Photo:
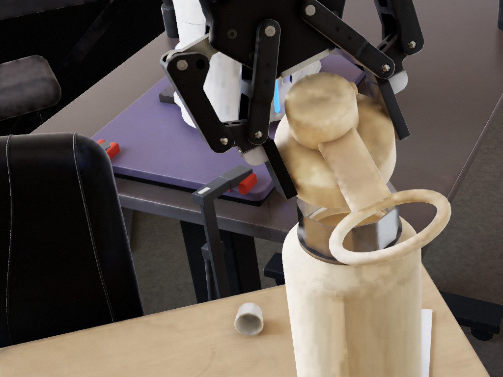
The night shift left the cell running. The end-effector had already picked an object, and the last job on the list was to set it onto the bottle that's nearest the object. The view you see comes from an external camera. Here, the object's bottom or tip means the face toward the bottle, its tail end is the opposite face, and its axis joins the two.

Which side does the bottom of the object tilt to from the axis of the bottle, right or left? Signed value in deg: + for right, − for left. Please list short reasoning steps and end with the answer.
Bottom at [337, 159]
30 mm back along its center line: [331, 130]
If it were straight, that would be at [334, 115]
The difference has a component of 3.3 px left
At about 1.73 px/mm, that's 3.3 / 1.73 = 1.9 mm
Its tail end leans asin(1.9 / 30) = 4° that way, so its bottom points right
Answer: 4
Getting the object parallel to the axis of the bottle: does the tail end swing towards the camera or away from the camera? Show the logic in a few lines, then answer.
If it were straight, the object would be seen about 58° from end-on
It's seen about 34° from end-on
Its tail end leans 58 - 34 = 24° towards the camera, so its bottom points away from the camera
Answer: away
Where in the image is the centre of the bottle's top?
[346, 198]
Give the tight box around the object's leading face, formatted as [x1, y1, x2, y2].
[280, 112, 395, 208]
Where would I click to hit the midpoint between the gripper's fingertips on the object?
[348, 174]
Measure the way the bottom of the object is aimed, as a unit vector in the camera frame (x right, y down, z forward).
[0.19, 0.52, 0.83]
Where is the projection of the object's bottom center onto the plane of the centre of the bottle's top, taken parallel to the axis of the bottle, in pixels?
[340, 199]
